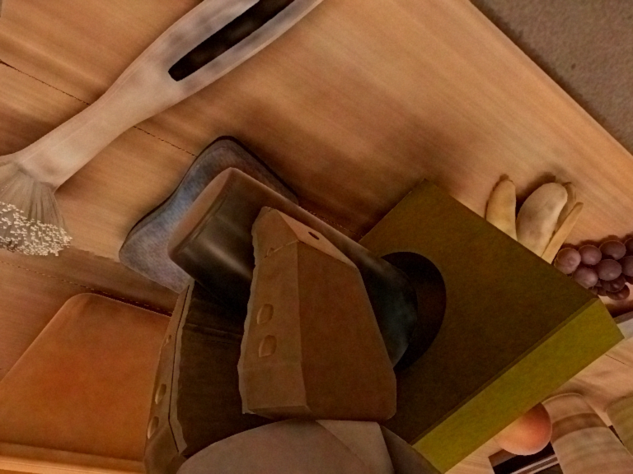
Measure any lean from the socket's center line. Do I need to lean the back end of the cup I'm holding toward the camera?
Yes.

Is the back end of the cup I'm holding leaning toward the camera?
No.

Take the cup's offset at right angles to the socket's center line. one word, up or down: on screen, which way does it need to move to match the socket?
up

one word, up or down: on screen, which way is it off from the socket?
down
